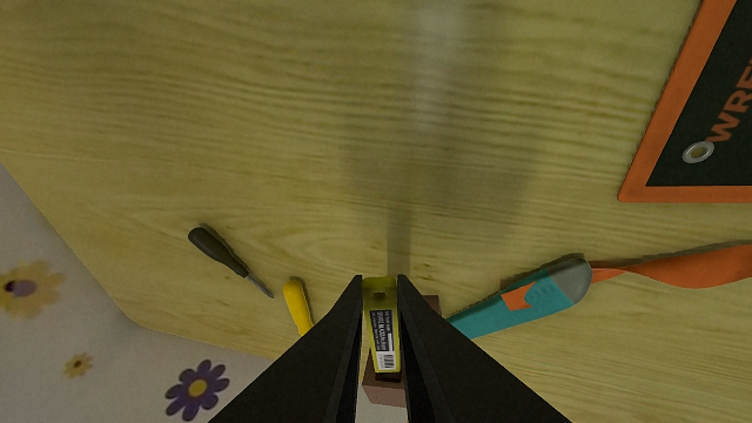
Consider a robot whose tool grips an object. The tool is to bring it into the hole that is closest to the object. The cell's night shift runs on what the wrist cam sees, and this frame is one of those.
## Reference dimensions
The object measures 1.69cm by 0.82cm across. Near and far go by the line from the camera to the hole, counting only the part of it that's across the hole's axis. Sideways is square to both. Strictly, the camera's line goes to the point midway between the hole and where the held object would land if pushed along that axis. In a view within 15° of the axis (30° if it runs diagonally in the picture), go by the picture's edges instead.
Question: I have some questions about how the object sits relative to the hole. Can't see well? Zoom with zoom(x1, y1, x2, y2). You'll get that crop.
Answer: zoom(330, 300, 450, 420)
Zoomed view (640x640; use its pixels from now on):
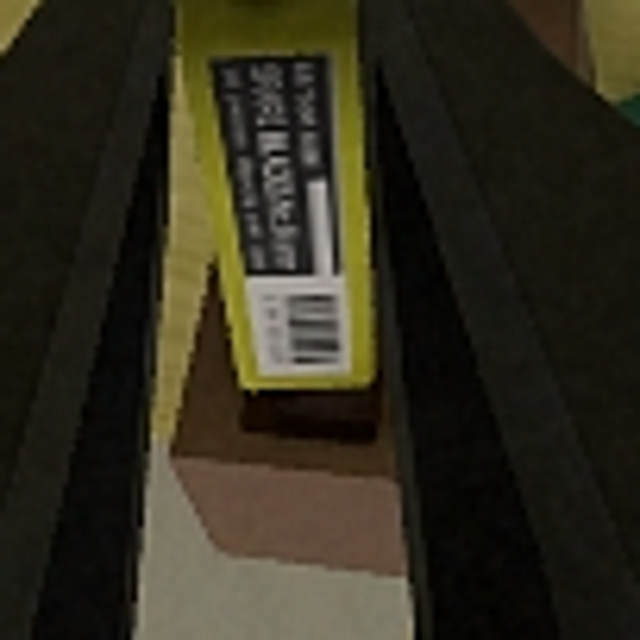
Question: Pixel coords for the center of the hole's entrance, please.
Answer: [311, 400]
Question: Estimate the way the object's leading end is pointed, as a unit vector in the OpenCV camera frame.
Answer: [0.07, 0.74, 0.67]
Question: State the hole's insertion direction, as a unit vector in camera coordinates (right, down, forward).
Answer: [0.24, 0.83, 0.50]
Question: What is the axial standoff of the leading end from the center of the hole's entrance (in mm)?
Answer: 3
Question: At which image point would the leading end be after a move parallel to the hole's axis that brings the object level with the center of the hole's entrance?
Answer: [310, 366]
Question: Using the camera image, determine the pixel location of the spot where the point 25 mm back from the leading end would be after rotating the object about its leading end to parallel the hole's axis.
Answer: [260, 242]
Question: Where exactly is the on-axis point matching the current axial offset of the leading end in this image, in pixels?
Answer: [307, 388]
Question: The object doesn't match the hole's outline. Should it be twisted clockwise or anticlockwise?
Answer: clockwise
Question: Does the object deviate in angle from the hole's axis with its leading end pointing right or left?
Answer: Left
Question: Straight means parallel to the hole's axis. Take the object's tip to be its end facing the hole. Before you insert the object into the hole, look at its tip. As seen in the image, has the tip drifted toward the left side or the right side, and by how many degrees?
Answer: The left side, 5.2 degrees
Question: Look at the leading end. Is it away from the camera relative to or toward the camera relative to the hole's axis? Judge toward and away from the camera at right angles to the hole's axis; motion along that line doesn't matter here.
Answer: Away
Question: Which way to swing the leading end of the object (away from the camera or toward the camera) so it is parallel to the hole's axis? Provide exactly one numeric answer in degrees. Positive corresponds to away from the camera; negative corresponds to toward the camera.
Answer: -13.9
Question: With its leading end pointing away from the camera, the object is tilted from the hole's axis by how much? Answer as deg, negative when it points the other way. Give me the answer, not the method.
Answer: +13.9
